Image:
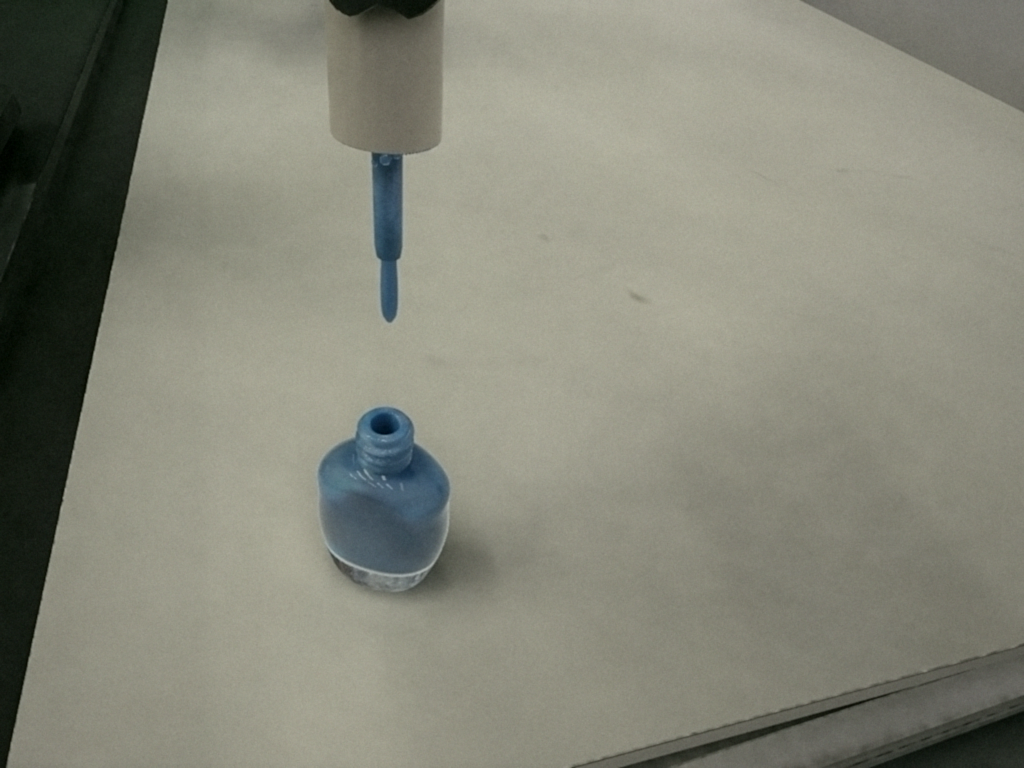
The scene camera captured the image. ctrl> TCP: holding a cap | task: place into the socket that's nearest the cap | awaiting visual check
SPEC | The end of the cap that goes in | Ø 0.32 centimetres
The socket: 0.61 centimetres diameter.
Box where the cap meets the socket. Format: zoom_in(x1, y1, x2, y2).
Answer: zoom_in(220, 190, 540, 510)
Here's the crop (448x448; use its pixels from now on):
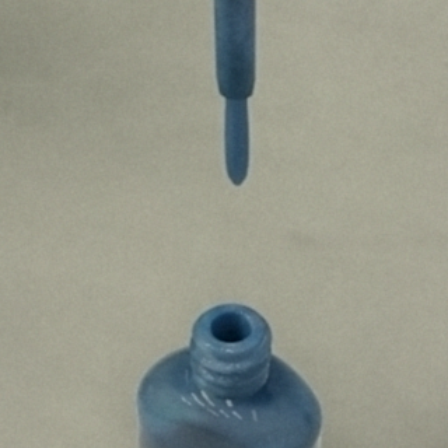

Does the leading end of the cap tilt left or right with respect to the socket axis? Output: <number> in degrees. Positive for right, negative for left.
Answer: 1

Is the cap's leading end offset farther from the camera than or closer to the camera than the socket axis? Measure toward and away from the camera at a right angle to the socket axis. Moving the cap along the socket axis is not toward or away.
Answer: closer

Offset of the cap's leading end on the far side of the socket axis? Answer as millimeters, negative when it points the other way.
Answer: -1.8

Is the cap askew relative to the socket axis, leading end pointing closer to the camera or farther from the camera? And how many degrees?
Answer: 3° closer

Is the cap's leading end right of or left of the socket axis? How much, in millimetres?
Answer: 0.6 mm right

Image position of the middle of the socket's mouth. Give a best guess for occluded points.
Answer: (231, 326)

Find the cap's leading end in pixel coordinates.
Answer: (237, 182)

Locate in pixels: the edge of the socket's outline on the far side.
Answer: (231, 312)

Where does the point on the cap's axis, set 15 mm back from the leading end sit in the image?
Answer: (236, 80)

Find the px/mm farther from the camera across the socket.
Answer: 4.7

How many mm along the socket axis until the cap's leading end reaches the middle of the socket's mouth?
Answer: 29.7 mm

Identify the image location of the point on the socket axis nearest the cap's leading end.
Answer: (233, 174)

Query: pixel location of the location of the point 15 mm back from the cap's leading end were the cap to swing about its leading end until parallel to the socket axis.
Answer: (239, 84)

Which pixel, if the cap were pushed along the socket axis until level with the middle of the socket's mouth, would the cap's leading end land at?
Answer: (235, 335)
